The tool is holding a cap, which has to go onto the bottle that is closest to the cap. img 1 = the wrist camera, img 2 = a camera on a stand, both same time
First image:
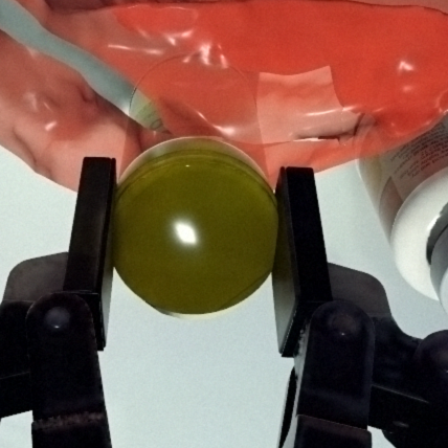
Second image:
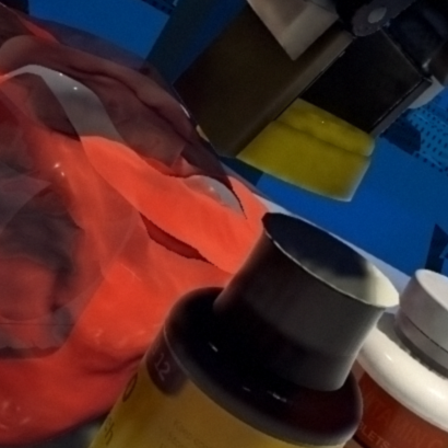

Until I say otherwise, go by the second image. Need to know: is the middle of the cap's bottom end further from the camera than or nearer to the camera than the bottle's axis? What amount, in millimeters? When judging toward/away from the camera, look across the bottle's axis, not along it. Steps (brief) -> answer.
The second image: leading end at [274, 163], bottle at [331, 257]
The first image: leading end at [192, 214], bottle at [194, 270]
Let g be the gap along the axis, d the offset away from the second image's camera, and s the offset to the right in the second image
s ≈ -22.2 mm
In the second image it looks 11.0 mm out along the axis: 0.97 g + 0.26 d + 0.01 s = 11.0
In the first image it looks -0.3 mm across the axis (right is positive): 0.92 d + 0.39 s = -0.3
Solving: g = 9.1 mm, d = 9.1 mm
Final answer: further, 9.1 mm
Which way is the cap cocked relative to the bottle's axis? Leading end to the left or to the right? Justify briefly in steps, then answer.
Leading end at [274, 163]
10 mm back along its center line: [291, 124]
If it were straight, that would be at [296, 127]
The difference has a component of 5.0 px to the left
At about 4.3 px/mm, that's 5.0 / 4.3 = 1.2 mm
Its rear end leans asin(1.2 / 10) = 7° that way, so its leading end points to the right
Final answer: right
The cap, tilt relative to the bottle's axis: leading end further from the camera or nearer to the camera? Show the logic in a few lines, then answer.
If it were straight, the cap would be seen about 78° from end-on
It's seen about 83° from end-on
Its rear end leans 83 - 78 = 5° further from the camera, so its leading end points nearer to the camera
Final answer: nearer
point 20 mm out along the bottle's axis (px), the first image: [195, 318]
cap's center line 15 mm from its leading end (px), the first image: [194, 242]
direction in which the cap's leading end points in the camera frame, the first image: [-0.01, -0.42, 0.91]
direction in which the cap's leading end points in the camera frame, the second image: [-0.42, 0.91, 0.03]
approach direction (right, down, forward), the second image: [-0.52, 0.85, 0.11]
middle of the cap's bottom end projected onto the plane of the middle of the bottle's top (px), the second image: [253, 197]
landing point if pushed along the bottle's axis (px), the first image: [192, 194]
